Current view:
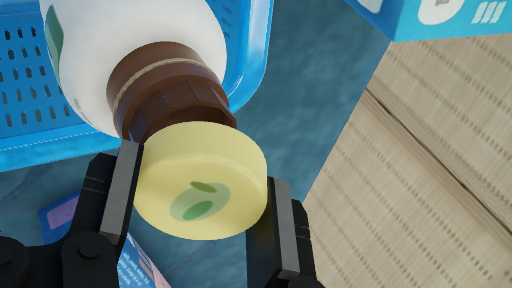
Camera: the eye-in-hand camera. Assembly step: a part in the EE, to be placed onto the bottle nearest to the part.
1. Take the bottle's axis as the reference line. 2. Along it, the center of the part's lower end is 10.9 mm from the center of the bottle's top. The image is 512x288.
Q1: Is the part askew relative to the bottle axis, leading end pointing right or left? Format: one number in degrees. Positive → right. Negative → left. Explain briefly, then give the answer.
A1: Leading end at (202, 165)
10 mm back along its center line: (200, 190)
If it were straight, that would be at (214, 186)
The difference has a component of 13.8 px left
At about 3.34 px/mm, that's 13.8 / 3.34 = 4.1 mm
Its back end leans asin(4.1 / 10) = 24° that way, so its leading end points right
Answer: +24

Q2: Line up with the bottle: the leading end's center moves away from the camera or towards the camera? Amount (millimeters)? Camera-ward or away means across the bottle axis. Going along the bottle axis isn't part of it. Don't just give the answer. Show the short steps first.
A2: Leading end at (202, 165), bottle at (189, 144)
Gap along the axis ≈ 10.9 mm
Pushed straight on, it lands at (191, 144)
Its miss has a component of 0.3 px away from the camera
Scale that way ≈ 2.19 px/mm
Offset = 0.3 / 2.19 = 0.1 mm
Answer: towards, 0.1 mm
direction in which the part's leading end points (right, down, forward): [0.00, -0.71, 0.70]
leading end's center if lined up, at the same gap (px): (201, 165)
